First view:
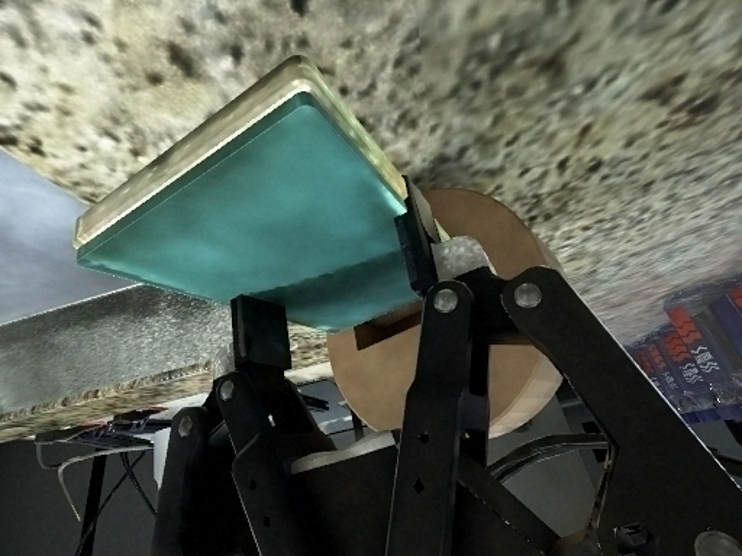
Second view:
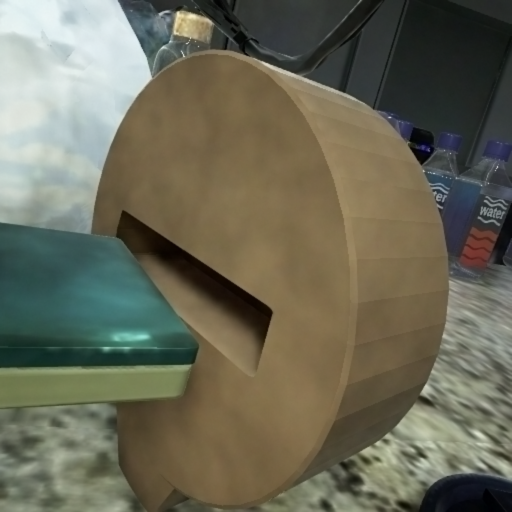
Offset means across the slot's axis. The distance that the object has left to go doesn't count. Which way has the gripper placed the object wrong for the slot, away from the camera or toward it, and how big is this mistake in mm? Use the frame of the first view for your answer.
Away from the camera, 5.4 mm.
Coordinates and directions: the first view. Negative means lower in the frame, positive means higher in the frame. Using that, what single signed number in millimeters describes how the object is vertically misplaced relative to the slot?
+1.6 mm
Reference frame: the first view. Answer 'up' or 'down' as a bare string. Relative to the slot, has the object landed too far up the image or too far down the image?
up
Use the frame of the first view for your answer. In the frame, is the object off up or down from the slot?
up
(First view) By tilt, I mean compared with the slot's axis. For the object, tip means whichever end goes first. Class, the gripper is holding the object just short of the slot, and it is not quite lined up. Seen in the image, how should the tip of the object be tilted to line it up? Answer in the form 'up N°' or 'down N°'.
up 4.4°
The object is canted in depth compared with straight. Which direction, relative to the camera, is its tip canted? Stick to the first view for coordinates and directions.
Away from the camera
